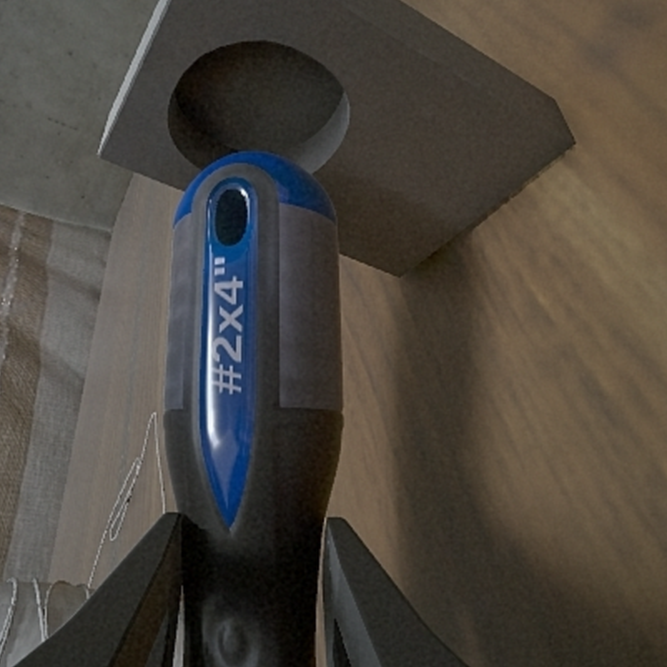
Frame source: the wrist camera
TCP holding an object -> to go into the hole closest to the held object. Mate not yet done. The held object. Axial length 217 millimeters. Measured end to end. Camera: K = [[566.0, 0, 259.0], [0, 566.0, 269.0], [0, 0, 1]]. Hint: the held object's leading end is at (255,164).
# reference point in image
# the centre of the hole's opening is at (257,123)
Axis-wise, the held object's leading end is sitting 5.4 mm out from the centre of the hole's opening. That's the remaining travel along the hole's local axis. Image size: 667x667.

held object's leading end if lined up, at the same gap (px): (257,140)
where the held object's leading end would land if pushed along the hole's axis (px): (256,147)

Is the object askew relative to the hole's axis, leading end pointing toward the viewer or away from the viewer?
toward

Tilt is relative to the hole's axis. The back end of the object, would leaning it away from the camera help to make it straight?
No

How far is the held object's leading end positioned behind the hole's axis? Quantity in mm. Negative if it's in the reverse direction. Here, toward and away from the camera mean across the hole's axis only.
+7

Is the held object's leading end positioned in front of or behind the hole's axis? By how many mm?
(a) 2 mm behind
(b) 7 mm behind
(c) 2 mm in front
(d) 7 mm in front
b

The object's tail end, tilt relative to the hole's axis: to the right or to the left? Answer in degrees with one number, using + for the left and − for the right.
-1
